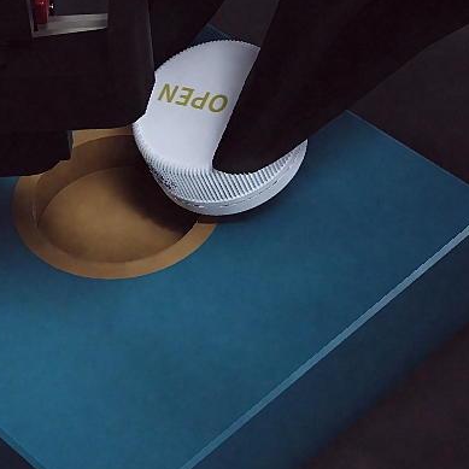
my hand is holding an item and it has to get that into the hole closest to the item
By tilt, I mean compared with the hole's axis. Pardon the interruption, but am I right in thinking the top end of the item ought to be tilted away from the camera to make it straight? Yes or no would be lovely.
Yes

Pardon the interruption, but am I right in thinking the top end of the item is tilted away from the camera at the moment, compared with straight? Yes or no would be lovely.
No

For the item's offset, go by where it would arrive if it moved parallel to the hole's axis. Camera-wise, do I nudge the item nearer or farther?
nearer

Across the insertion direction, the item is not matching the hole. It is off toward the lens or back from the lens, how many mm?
Back from the lens, 2.3 mm.

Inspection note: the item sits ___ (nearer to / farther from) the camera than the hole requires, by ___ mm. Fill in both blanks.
Farther from, 2.3 mm

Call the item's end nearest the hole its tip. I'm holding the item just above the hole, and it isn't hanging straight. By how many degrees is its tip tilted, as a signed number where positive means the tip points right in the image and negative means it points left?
14°

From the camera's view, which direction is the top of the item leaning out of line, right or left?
Left

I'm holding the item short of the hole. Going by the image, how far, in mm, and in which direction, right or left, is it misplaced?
22.2 mm, right
